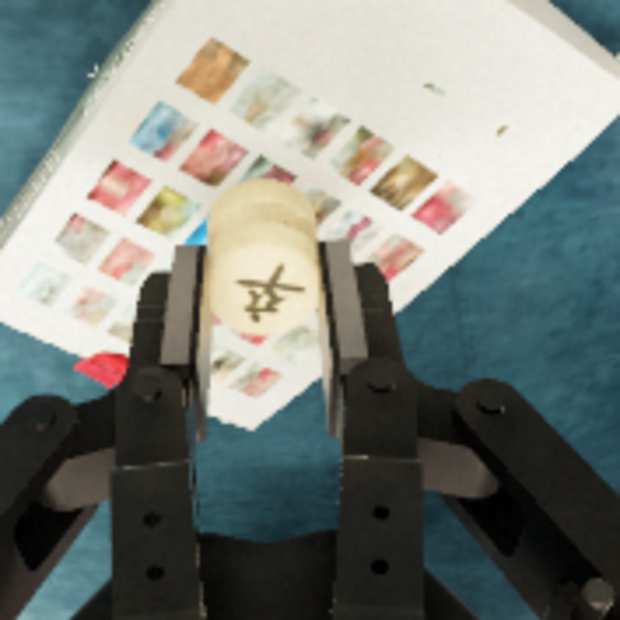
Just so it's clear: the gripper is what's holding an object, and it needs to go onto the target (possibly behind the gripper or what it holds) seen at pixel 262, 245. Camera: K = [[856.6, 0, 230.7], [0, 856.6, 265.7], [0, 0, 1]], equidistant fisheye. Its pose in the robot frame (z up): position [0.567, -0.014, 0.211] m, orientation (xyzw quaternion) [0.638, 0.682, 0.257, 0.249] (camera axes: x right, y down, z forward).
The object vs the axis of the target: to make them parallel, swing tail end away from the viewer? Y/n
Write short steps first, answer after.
Leading end at (263, 265)
10 mm back along its center line: (263, 293)
If it were straight, that would be at (263, 296)
The difference has a component of 3.1 px toward the viewer
At about 3.39 px/mm, that's 3.1 / 3.39 = 0.9 mm
Its tail end leans asin(0.9 / 10) = 5° that way, so its leading end points away from the viewer
Answer: Yes
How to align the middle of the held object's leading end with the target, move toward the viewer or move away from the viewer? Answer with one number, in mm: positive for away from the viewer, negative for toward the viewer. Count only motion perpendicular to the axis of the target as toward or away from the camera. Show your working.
Leading end at (263, 265), target at (262, 245)
Gap along the axis ≈ 7.4 mm
Pushed straight on, it lands at (262, 244)
Its miss has a component of 1.8 px toward the viewer
Scale that way ≈ 3.33 px/mm
Offset = 1.8 / 3.33 = 0.5 mm
Answer: 0.5
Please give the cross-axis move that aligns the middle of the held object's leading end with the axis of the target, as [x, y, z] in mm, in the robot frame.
[0.5, 0.1, 0.0]
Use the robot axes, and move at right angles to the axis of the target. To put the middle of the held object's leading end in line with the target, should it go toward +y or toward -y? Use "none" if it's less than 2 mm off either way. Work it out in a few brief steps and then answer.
Move to the right ≈ 0.0 mm, along [-0.11, 0.99, 0.00]
Move away from the viewer ≈ 0.5 mm, along [0.99, 0.11, 0.00]
y: 0.0 × 0.99 + 0.5 × 0.11 = 0.1 mm
Answer: none
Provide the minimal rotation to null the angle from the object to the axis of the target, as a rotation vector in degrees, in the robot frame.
[-1, 5, 0]
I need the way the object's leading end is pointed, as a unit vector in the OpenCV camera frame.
[0.02, -0.60, 0.80]
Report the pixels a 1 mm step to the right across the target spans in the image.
4.4
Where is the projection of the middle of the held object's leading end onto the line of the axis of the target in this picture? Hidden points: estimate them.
(263, 267)
